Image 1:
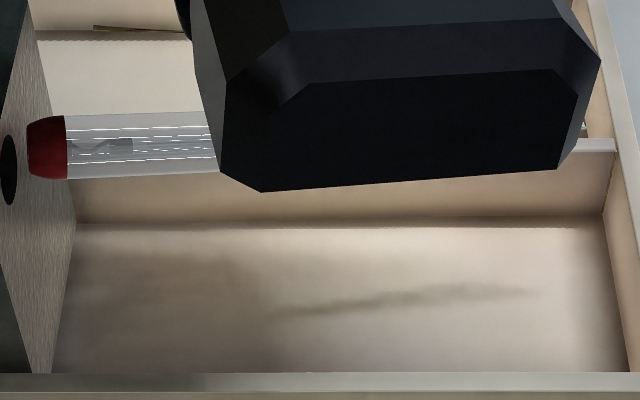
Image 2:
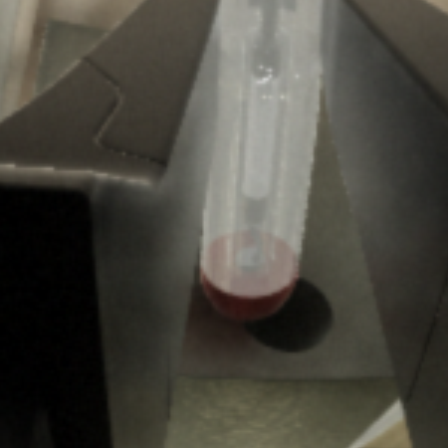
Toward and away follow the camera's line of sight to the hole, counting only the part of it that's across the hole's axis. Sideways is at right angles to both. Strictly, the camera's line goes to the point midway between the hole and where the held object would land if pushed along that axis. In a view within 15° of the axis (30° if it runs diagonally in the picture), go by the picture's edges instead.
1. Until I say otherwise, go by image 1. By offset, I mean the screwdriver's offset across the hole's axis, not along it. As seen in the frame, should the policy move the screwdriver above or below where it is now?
Below
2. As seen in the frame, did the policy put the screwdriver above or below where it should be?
Above
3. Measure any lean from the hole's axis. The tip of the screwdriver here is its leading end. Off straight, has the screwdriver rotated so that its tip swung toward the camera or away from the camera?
Toward the camera
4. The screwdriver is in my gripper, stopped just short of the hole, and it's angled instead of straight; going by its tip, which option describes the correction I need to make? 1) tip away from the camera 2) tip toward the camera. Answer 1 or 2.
1
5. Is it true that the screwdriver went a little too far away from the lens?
Yes
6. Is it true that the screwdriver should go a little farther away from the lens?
No
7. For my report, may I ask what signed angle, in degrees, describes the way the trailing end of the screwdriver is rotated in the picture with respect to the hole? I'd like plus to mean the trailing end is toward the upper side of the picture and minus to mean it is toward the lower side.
+2°
